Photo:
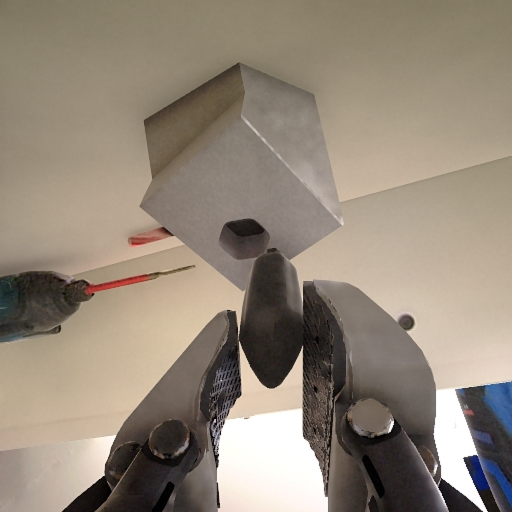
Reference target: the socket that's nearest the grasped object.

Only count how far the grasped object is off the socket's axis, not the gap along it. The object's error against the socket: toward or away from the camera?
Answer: Away
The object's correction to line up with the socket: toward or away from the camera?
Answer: Toward
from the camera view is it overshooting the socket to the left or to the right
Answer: to the right
